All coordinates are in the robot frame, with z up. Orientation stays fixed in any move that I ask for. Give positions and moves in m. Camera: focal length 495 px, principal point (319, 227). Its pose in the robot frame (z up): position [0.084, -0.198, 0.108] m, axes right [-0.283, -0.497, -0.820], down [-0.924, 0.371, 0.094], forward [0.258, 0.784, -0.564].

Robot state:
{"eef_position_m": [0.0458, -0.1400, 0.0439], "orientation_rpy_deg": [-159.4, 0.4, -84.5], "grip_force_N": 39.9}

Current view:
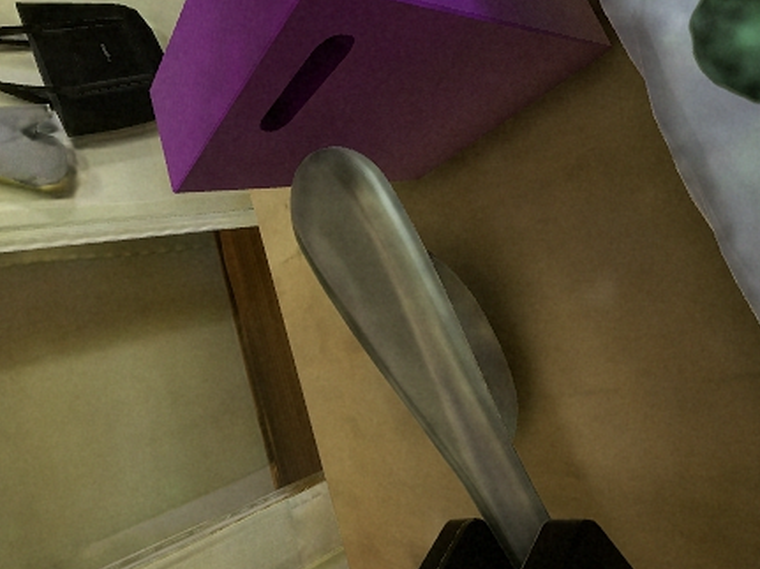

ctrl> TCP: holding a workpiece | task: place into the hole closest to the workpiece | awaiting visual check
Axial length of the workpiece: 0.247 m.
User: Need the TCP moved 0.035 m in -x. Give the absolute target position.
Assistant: [0.0108, -0.1400, 0.0439]

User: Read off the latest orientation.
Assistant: [-159.4, 0.4, -84.5]
